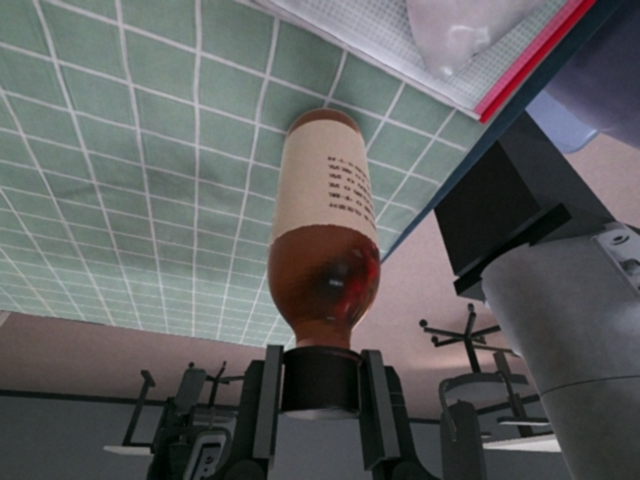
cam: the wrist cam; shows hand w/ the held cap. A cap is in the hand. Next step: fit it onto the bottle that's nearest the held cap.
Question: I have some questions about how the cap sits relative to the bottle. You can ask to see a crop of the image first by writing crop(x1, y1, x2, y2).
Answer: crop(240, 280, 410, 450)
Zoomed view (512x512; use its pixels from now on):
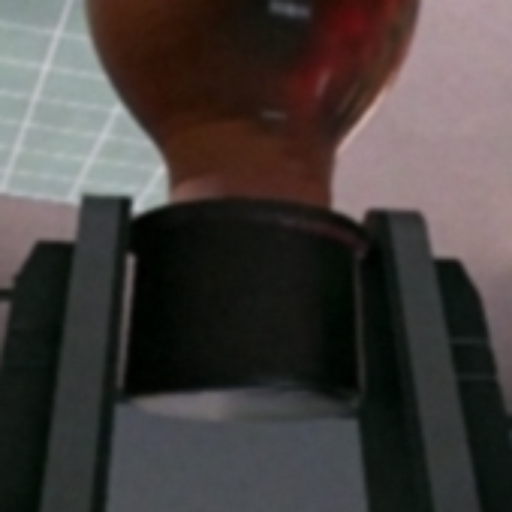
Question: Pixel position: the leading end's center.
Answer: (246, 235)
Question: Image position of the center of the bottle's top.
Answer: (249, 203)
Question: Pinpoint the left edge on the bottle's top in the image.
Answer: (166, 202)
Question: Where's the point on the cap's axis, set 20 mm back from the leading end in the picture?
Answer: (242, 399)
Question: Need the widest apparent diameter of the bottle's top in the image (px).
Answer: 165 px
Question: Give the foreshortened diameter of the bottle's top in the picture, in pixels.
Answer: 58 px
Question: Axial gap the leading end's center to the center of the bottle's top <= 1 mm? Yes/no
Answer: No
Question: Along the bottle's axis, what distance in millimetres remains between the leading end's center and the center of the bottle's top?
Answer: 9.7 mm
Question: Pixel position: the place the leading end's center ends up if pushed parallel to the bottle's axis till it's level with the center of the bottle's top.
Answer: (247, 167)
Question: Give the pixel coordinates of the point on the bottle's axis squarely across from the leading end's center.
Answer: (249, 267)
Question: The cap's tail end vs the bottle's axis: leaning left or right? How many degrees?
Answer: Left, 1°
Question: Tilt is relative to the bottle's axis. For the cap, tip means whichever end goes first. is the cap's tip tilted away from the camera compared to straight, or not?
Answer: no
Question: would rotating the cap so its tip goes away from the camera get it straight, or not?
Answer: yes
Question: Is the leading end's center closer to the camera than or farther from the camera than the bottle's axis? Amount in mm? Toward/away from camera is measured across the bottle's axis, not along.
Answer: Closer, 15.0 mm
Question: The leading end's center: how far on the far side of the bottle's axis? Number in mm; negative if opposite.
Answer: -15.0
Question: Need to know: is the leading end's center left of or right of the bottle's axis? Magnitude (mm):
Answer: Left, 0.5 mm
